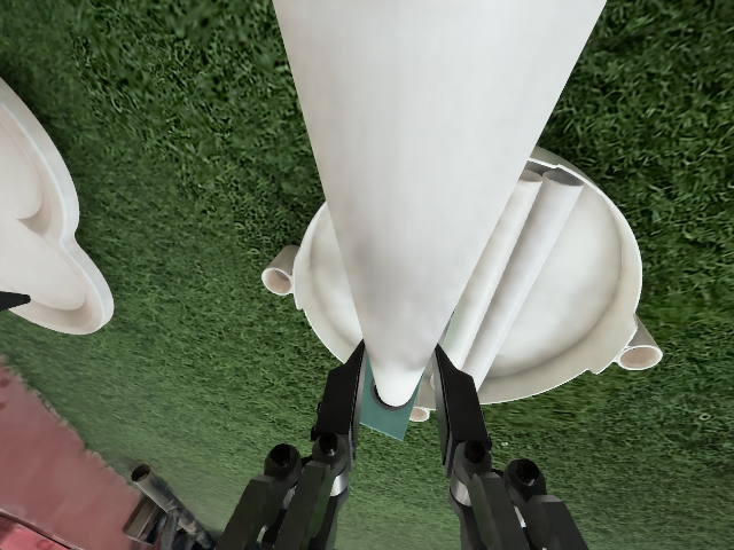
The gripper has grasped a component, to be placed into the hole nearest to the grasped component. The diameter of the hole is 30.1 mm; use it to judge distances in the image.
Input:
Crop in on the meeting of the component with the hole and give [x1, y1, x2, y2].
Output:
[340, 330, 460, 450]
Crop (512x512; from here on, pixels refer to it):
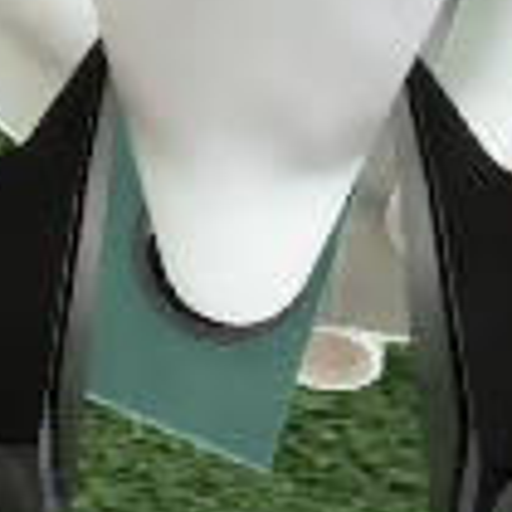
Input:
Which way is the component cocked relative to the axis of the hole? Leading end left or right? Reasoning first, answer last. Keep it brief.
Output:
Leading end at [236, 242]
50 mm back along its center line: [240, 199]
If it were straight, that would be at [257, 204]
The difference has a component of 16.7 px left
At about 6.16 px/mm, that's 16.7 / 6.16 = 2.7 mm
Its tail end leans asin(2.7 / 50) = 3° that way, so its leading end points right
Answer: Right
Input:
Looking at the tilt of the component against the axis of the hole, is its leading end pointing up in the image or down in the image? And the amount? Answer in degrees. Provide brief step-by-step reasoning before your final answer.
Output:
Leading end at [236, 242]
50 mm back along its center line: [240, 199]
If it were straight, that would be at [257, 204]
The difference has a component of 5.1 px up in the image
At about 6.39 px/mm, that's 5.1 / 6.39 = 0.8 mm
Its tail end leans asin(0.8 / 50) = 1° that way, so its leading end points down in the image
Answer: Down, 1°
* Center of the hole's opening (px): [222, 246]
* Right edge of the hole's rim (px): [298, 246]
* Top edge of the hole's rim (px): [220, 168]
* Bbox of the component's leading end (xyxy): [160, 165, 312, 323]
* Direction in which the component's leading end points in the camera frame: [0.06, 0.44, 0.90]
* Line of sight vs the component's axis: 8°
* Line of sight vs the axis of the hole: 7°
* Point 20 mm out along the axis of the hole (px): [228, 233]
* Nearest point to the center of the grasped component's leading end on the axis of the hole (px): [225, 241]
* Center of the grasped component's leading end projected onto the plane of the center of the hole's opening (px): [233, 247]
